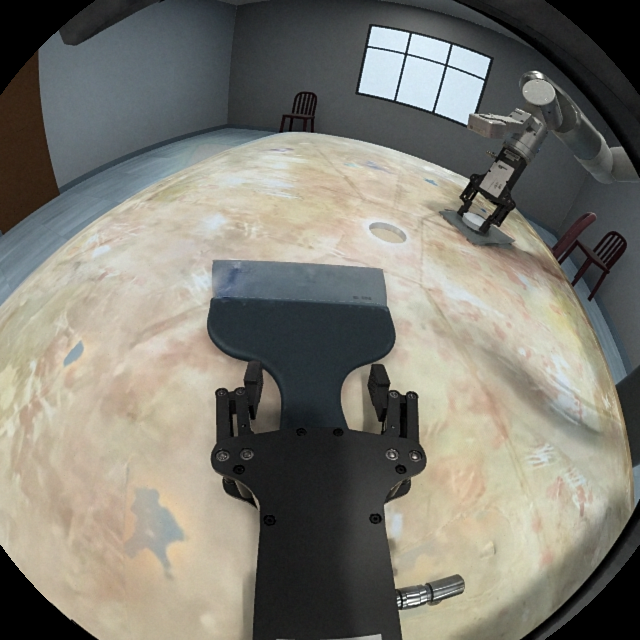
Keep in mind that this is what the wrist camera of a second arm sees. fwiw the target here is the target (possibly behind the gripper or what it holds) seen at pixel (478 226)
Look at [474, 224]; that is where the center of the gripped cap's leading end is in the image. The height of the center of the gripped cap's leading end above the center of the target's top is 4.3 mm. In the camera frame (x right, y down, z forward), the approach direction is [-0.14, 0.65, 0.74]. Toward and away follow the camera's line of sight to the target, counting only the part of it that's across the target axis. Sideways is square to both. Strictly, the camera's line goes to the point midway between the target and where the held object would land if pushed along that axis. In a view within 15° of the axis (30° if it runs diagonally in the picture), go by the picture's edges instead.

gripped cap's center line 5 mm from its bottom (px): [475, 222]
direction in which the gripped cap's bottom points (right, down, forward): [-0.08, 0.64, 0.76]
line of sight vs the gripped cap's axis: 70°
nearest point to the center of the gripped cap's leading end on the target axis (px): [479, 224]
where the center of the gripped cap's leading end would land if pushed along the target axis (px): [473, 226]

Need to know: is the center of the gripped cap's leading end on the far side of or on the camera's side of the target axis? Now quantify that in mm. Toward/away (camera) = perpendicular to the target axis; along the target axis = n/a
Hard to tell from this view: somewhere between 21 mm to the camera's side and 6 mm to the far side. I'd look again from closer, or from another side.
